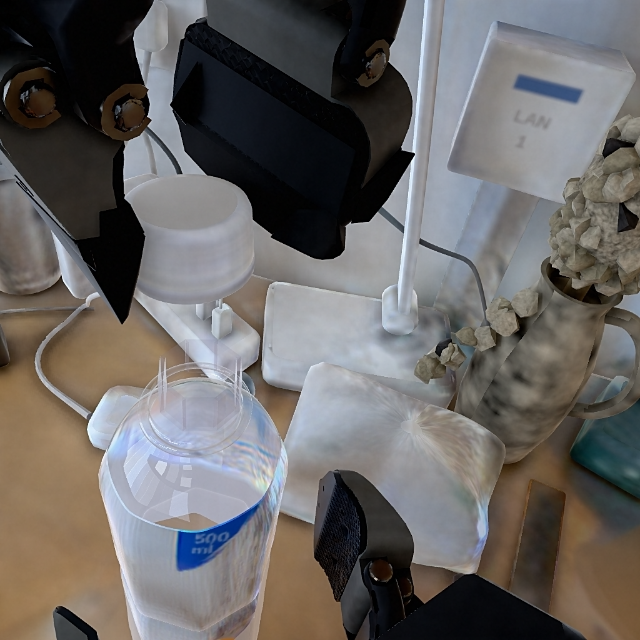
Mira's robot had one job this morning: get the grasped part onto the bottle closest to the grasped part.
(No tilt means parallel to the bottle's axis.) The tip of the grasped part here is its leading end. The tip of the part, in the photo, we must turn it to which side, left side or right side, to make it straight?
left

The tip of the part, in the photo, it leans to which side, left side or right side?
right

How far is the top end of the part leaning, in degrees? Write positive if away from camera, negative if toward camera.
+3°

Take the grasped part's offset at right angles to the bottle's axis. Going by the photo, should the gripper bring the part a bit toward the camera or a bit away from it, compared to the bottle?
A bit toward the camera, 2.3 mm.

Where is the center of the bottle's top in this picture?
(200, 368)

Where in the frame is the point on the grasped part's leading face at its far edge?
(192, 231)

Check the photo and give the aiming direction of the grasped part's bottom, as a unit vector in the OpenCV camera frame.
[-0.07, 0.75, 0.66]

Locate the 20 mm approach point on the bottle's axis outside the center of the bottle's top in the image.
(201, 317)

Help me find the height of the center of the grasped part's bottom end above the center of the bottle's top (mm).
35.3 mm

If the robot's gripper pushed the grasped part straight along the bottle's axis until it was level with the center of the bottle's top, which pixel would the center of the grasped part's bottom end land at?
(193, 362)
